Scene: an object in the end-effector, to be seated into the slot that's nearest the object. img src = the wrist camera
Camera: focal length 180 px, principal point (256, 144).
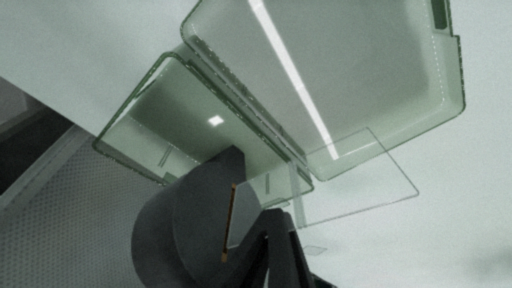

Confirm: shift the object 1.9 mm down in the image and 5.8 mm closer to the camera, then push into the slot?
No. That move goes the wrong way. Swing the object's rear end 4° closer to the camera, pivoting on its leading end. Twist it 4° counterclockwise, as seen from its rear end. Shift the object 1.9 mm down in the image and 5.8 mm farther from the camera. Then push it straight in.
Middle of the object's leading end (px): (232, 212)
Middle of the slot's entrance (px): (229, 216)
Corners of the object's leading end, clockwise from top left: (236, 185), (237, 186), (227, 249), (225, 248)
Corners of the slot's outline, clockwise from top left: (232, 187), (235, 189), (226, 253), (222, 252)
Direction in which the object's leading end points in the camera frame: [-0.80, 0.44, 0.40]
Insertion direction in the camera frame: [-0.77, 0.46, 0.45]
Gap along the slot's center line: 9.0 mm
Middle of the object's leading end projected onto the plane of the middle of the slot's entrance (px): (224, 216)
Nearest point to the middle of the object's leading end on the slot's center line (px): (237, 213)
